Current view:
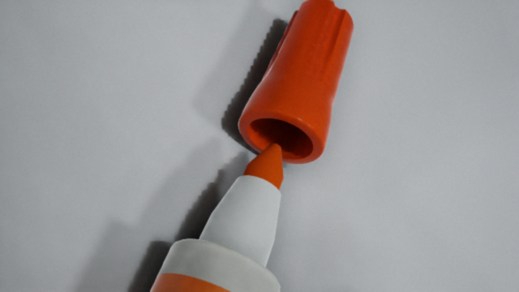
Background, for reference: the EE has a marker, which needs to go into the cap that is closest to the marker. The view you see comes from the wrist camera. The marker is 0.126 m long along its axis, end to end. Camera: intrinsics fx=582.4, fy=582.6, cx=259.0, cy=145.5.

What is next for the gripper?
It's lined up and straight, so push it straight in.
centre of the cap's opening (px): [279, 139]
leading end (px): [277, 143]
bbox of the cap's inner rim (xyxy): [247, 118, 312, 159]
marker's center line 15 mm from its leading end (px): [243, 225]
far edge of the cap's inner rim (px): [274, 155]
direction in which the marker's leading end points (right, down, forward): [0.34, -0.80, 0.50]
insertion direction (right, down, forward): [0.32, -0.81, 0.50]
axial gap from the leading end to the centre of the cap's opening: 1.9 mm
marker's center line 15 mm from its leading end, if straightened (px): [246, 226]
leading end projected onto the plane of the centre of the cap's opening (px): [280, 134]
